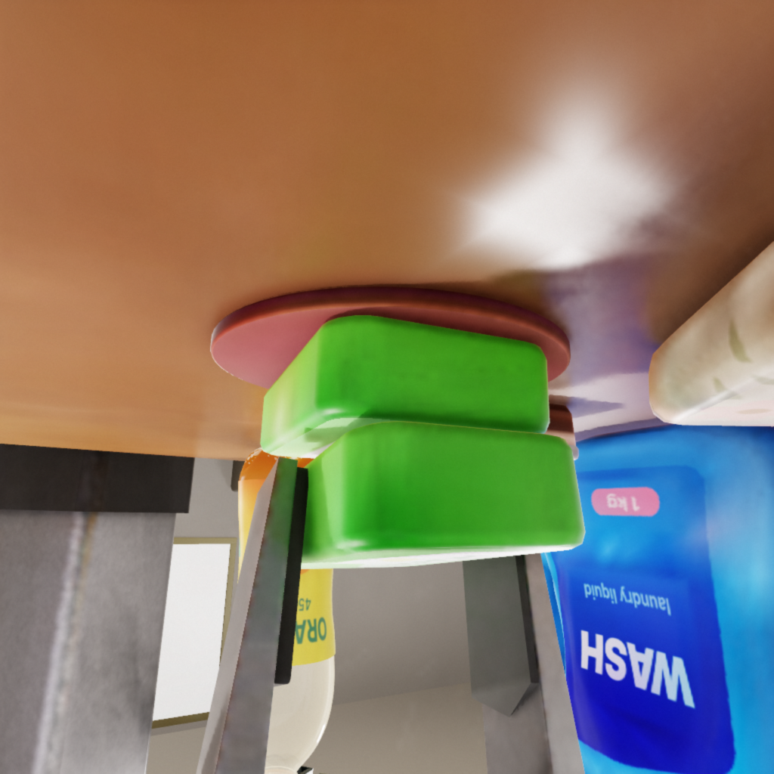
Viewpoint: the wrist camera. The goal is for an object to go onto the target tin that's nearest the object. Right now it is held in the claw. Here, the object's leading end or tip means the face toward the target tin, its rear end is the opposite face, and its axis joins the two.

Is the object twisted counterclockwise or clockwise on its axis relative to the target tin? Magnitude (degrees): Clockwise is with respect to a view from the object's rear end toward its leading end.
Clockwise, 1°
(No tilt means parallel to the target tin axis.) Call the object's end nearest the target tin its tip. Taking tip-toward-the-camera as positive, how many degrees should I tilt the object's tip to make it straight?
7 degrees
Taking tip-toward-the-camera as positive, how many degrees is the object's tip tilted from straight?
-7 degrees
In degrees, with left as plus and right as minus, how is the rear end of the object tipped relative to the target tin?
-3°
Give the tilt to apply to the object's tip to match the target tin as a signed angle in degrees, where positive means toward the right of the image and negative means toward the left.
+3°
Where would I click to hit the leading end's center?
(392, 471)
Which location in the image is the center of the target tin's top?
(379, 447)
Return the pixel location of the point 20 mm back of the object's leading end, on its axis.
(395, 554)
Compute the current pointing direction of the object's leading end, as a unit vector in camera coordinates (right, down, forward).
[-0.03, -0.94, 0.35]
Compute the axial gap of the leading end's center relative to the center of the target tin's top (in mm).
7 mm
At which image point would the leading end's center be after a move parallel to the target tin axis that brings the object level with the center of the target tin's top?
(392, 445)
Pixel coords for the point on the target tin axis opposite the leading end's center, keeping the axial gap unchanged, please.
(378, 472)
